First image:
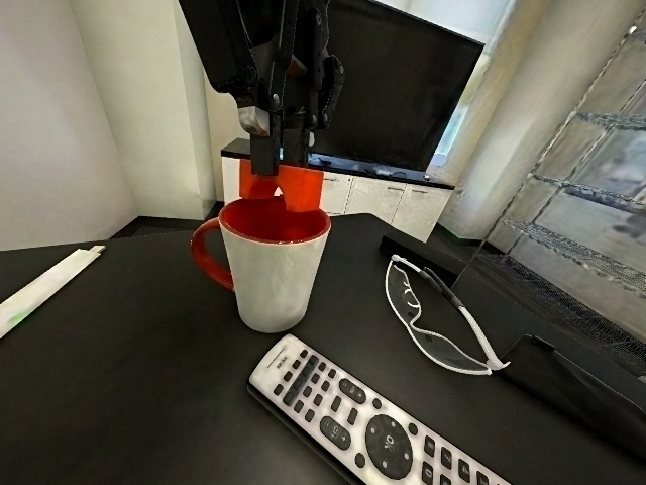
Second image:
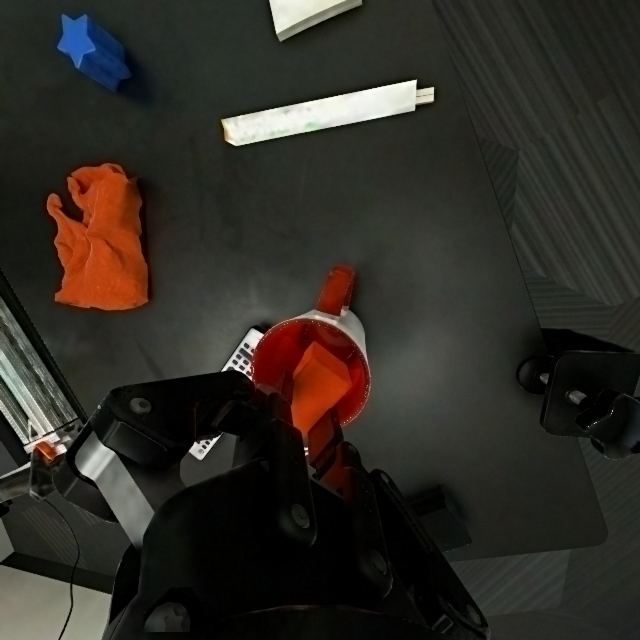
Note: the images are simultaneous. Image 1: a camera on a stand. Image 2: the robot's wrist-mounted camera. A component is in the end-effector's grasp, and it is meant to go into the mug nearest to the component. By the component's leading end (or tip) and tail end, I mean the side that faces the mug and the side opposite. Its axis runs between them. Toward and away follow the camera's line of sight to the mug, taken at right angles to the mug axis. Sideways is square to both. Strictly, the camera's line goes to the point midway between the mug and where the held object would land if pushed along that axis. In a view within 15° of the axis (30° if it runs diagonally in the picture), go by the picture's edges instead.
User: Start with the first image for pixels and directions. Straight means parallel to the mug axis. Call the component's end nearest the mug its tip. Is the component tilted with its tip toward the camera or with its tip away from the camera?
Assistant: It's tilted 12° with its tip toward the camera.
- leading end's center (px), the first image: [278, 203]
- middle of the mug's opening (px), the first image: [278, 214]
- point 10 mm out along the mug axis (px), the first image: [278, 203]
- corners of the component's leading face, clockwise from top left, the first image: [238, 197], [265, 196], [319, 210], [297, 213]
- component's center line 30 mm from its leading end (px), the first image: [281, 164]
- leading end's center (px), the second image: [303, 384]
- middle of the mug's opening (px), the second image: [307, 378]
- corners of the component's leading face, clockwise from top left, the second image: [314, 339], [347, 365], [293, 425], [260, 402]
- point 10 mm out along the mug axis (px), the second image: [303, 384]
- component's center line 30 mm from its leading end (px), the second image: [300, 408]
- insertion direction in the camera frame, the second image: [0.20, -0.22, 0.95]
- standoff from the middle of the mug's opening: 10 mm
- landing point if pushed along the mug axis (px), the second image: [306, 378]
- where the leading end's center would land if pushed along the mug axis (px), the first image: [278, 214]
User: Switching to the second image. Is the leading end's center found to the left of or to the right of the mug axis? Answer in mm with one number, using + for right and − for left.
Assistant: 0
